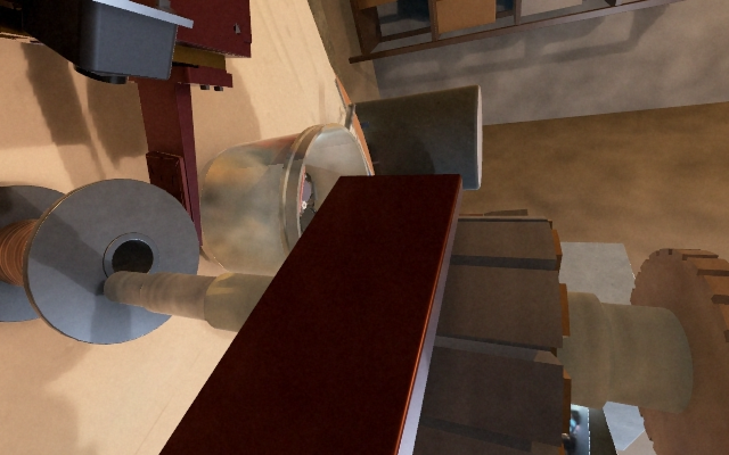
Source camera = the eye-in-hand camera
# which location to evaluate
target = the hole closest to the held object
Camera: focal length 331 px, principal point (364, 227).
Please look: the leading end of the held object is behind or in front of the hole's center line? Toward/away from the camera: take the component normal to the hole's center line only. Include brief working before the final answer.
Leading end at (118, 286), hole at (133, 259)
Gap along the axis ≈ 2.9 mm
Pushed straight in, it lands at (112, 285)
Its miss has a component of 14.6 px toward the viewer
Scale that way ≈ 3.08 px/mm
Offset = 14.6 / 3.08 = 4.7 mm
So: In front
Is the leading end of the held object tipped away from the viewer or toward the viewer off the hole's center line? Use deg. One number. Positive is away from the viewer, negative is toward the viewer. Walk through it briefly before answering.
If it were straight, the held object would be seen about 33° from end-on
It's seen about 32° from end-on
Its back end leans 33 - 32 = 1° toward the viewer, so its leading end points away from the viewer
So: 1
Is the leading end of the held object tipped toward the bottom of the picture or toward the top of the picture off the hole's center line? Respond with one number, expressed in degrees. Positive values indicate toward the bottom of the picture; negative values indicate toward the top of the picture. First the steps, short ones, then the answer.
Leading end at (118, 286)
50 mm back along its center line: (241, 302)
If it were straight, that would be at (242, 300)
The difference has a component of 1.7 px toward the bottom of the picture
At about 3.91 px/mm, that's 1.7 / 3.91 = 0.4 mm
Its back end leans asin(0.4 / 50) = 0° that way
So: 0
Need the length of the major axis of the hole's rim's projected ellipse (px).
43 px
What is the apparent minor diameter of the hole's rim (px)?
38 px
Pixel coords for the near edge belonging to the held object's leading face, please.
(101, 285)
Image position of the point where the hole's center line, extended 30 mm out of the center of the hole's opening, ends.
(199, 264)
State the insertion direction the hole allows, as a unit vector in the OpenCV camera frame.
[-0.93, -0.01, 0.37]
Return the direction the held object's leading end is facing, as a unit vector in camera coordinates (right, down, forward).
[-0.92, -0.02, 0.38]
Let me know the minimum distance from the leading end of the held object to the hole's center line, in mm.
10.1 mm
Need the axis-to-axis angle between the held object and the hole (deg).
1°
